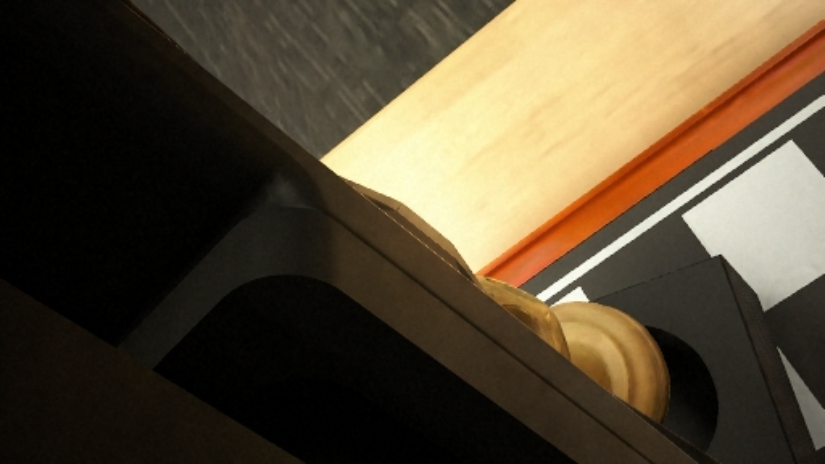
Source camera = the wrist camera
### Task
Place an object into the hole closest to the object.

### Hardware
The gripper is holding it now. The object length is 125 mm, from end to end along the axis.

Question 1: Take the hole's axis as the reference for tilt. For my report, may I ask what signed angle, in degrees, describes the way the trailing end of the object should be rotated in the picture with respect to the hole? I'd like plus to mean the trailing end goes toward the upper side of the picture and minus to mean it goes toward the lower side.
+4°

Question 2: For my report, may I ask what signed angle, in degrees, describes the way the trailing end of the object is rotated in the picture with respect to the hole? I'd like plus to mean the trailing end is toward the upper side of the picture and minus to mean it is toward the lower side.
-4°
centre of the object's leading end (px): x=588, y=386
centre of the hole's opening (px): x=634, y=404
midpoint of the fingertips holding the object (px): x=348, y=293
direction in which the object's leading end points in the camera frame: [0.53, 0.21, 0.82]
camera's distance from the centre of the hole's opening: 23.3 cm
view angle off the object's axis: 21°
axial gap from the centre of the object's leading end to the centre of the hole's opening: 33.1 mm
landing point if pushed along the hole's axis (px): x=635, y=404
